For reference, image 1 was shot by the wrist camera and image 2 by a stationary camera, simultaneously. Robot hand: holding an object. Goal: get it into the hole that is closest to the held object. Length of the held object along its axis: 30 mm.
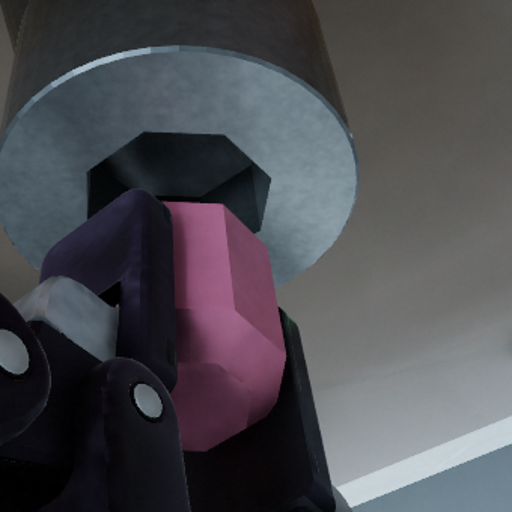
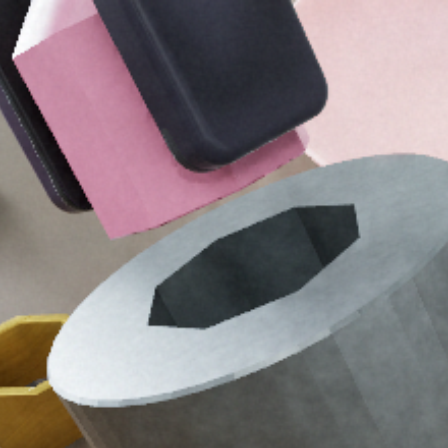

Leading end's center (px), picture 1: [180, 269]
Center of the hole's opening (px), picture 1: [177, 202]
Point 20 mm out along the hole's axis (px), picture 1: [181, 290]
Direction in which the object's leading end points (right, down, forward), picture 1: [-0.04, -0.58, 0.81]
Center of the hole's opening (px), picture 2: [253, 263]
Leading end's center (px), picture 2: [213, 189]
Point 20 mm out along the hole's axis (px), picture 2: [188, 135]
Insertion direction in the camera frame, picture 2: [0.36, 0.80, 0.48]
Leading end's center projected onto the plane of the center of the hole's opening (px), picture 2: [255, 271]
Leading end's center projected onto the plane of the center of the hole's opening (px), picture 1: [177, 215]
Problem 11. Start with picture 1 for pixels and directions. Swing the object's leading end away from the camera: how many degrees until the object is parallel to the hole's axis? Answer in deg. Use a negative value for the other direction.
-10
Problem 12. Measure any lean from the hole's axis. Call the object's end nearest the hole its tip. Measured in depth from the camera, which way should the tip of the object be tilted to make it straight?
Toward the camera
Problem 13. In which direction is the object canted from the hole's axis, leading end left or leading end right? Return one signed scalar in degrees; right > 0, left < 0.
0
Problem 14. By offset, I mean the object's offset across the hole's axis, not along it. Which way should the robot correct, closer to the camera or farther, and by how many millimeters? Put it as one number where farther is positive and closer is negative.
-3 mm
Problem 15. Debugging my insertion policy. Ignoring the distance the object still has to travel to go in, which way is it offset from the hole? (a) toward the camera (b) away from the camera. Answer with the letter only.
b
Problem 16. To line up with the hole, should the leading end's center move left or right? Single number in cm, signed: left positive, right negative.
0.0
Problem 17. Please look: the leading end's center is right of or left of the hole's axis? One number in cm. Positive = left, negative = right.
0.0
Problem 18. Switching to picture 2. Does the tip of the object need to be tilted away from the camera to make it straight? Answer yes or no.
yes
